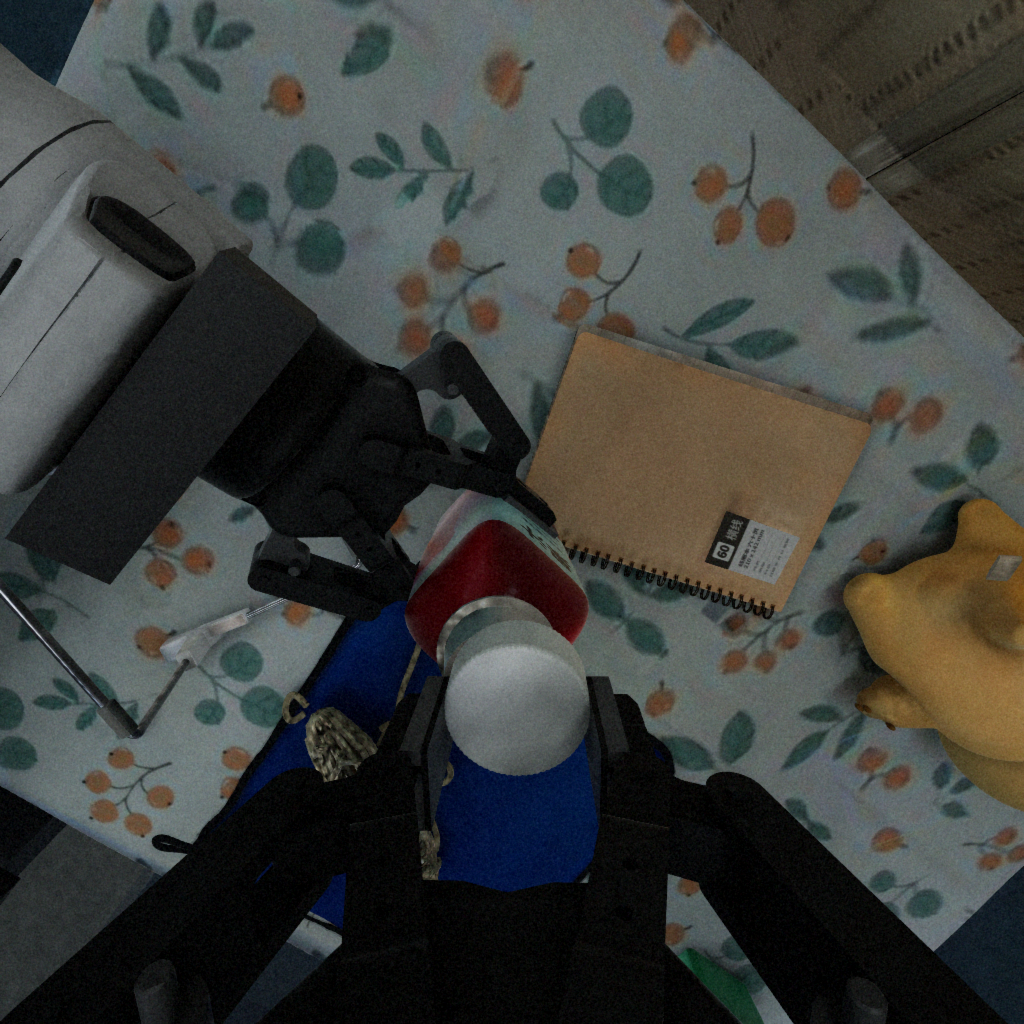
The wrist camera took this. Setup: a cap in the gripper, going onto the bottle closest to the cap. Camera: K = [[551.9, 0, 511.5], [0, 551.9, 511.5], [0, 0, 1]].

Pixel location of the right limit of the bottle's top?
x=552, y=677
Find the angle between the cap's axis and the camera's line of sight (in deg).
30°
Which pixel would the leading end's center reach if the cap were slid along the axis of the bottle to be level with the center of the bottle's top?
x=517, y=679
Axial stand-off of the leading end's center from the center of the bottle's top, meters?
0.002 m
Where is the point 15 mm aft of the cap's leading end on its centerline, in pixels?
x=517, y=710
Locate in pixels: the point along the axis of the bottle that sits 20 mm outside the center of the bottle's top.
x=498, y=719
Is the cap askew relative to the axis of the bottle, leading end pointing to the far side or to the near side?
Far side
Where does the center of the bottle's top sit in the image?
x=497, y=679
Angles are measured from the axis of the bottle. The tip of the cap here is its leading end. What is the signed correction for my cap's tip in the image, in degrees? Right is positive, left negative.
-3°
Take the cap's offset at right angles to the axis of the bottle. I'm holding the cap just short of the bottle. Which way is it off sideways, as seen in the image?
Right.
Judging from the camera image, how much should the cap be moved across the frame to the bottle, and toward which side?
6 mm toward the left
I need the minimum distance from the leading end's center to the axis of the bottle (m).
0.006 m
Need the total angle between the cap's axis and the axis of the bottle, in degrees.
4°
